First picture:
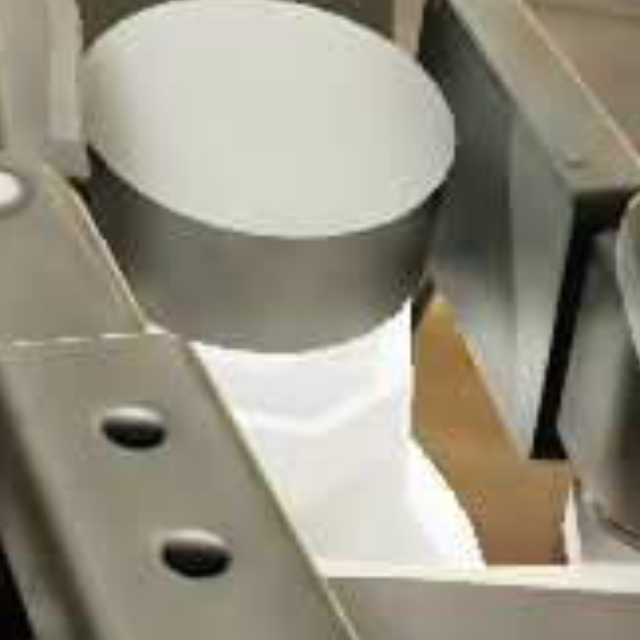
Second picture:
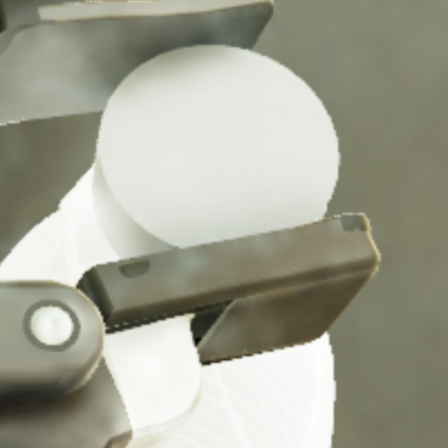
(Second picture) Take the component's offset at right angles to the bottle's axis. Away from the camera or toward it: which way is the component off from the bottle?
away

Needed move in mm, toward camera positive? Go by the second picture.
4.0 mm

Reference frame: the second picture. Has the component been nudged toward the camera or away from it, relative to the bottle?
Away from it

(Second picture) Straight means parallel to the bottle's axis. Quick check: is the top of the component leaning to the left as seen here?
No.

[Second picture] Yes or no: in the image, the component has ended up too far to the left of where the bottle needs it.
No

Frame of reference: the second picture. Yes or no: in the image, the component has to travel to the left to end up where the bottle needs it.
Yes

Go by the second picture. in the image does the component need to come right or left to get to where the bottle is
left
